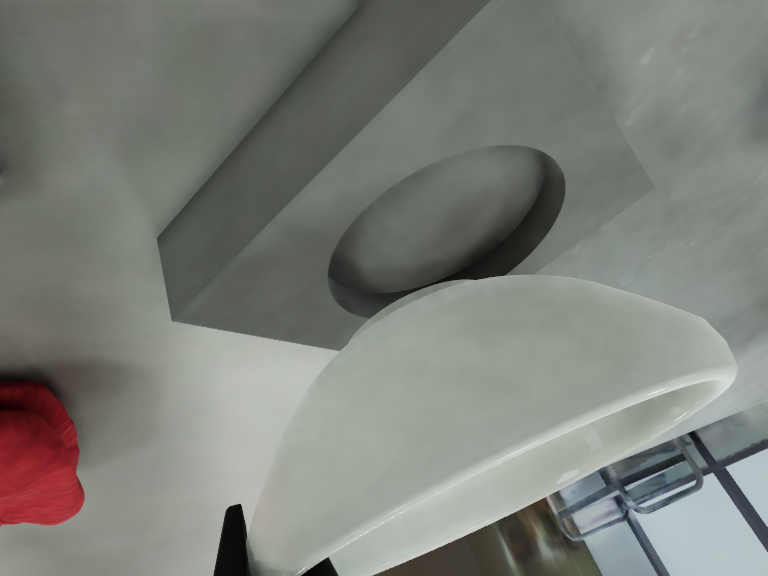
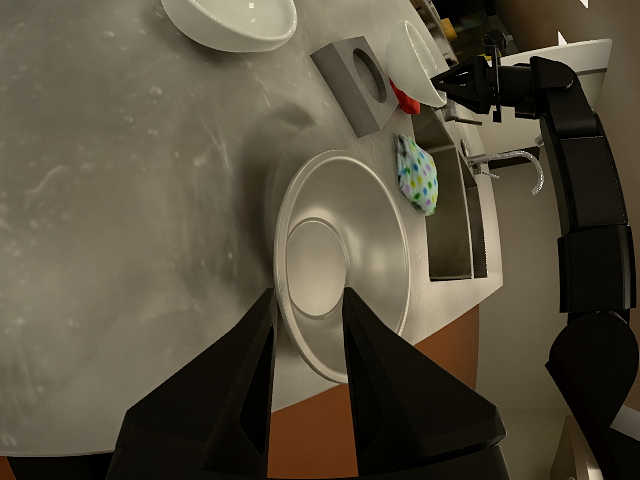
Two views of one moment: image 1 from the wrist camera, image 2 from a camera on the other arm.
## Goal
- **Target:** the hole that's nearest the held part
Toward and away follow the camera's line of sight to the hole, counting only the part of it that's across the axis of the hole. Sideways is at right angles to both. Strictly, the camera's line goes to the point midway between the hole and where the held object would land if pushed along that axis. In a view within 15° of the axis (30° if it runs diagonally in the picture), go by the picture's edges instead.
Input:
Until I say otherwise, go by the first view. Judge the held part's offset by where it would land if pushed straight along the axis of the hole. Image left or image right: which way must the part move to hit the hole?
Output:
Image right

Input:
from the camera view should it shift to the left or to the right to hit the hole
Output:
to the right

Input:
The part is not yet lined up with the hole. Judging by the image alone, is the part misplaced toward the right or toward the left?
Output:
Toward the left
